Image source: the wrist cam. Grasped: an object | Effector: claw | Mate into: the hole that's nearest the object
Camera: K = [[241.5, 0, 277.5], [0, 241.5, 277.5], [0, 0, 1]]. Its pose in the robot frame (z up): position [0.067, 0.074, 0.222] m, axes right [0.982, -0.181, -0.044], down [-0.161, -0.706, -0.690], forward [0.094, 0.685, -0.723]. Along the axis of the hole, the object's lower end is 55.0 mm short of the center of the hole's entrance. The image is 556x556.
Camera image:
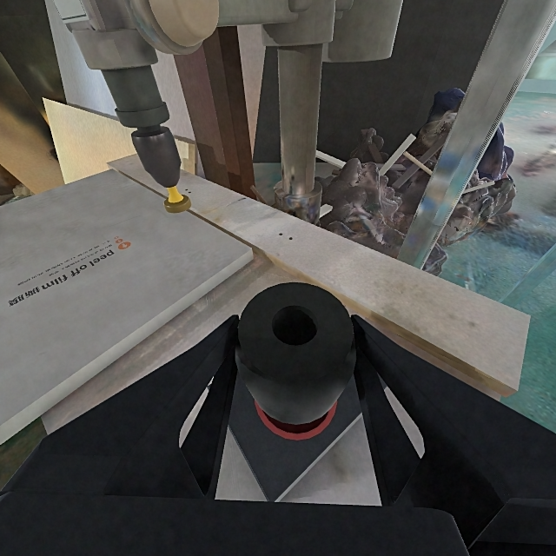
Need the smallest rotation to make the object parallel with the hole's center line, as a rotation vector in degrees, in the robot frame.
[0, 0, 0]
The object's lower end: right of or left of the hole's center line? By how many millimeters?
Left, 0.7 mm
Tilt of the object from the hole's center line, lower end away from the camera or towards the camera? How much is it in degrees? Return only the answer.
Away, 0.2°
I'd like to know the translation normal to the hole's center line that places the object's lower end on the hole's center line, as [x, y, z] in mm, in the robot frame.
[2.9, 8.6, 0.0]
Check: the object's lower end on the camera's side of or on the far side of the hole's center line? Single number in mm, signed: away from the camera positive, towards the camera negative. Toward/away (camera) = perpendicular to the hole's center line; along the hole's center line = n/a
-9.1
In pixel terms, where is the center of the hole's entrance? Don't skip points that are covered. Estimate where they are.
(295, 391)
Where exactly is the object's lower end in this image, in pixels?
(294, 372)
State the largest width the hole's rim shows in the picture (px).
78 px
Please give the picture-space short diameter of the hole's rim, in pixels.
73 px
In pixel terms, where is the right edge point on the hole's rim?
(332, 393)
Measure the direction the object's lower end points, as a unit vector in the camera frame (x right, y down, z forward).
[0.05, 0.69, 0.72]
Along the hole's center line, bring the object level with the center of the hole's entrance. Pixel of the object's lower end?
(293, 404)
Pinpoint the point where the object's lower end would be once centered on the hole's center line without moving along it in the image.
(296, 356)
